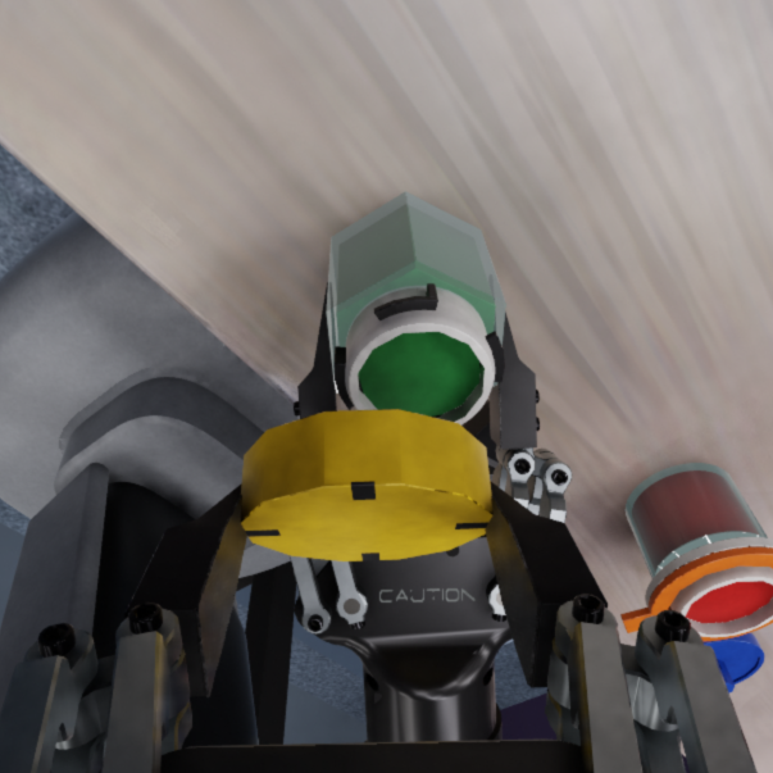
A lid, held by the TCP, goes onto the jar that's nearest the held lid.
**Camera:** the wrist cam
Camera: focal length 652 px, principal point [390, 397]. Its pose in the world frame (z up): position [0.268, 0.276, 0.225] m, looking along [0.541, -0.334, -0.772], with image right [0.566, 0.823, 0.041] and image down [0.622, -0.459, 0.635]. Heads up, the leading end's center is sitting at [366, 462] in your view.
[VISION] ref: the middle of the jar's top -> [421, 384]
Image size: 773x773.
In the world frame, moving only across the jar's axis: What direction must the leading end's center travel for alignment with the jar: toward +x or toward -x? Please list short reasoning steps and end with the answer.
Move to the right ≈ 16.9 mm, along [0.52, 0.86, 0.00]
Move further from the camera ≈ 1.3 mm, along [0.86, -0.52, 0.00]
x: 16.9 × 0.52 + 1.3 × 0.86 = 9.9 mm
Answer: +x
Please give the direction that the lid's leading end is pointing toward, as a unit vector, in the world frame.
[-0.31, 0.22, -0.93]
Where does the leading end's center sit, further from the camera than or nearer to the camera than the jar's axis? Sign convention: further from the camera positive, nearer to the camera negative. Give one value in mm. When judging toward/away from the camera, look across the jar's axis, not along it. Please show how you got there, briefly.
Leading end at [366, 462], jar at [421, 384]
Gap along the axis ≈ 32.9 mm
Pushed straight on, it lands at [365, 385]
Its miss has a component of 3.3 px nearer to the camera
Scale that way ≈ 2.59 px/mm
Offset = 3.3 / 2.59 = 1.3 mm
Answer: -1.3
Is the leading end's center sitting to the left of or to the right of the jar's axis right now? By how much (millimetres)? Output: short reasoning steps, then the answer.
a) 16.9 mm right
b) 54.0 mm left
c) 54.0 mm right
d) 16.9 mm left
Leading end at [366, 462], jar at [421, 384]
Gap along the axis ≈ 32.9 mm
Pushed straight on, it lands at [365, 385]
Its miss has a component of 55.8 px to the left
Scale that way ≈ 3.31 px/mm
Offset = 55.8 / 3.31 = 16.9 mm
Answer: d
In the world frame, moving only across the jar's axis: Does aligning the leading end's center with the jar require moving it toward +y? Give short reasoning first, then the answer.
Move to the right ≈ 16.9 mm, along [0.52, 0.86, 0.00]
Move further from the camera ≈ 1.3 mm, along [0.86, -0.52, 0.00]
y: 16.9 × 0.86 + 1.3 × -0.52 = 13.9 mm
Answer: yes
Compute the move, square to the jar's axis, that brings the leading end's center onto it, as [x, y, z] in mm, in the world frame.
[9.8, 13.8, 0.0]
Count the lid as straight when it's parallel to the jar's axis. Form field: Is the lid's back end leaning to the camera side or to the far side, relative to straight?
The back end leans 22° to the far side.
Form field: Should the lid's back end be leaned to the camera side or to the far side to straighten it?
The back end should be leaned 22° to the camera side.
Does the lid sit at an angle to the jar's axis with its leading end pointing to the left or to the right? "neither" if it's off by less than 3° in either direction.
neither
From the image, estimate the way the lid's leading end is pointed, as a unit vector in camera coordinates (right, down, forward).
[-0.04, -0.88, 0.48]
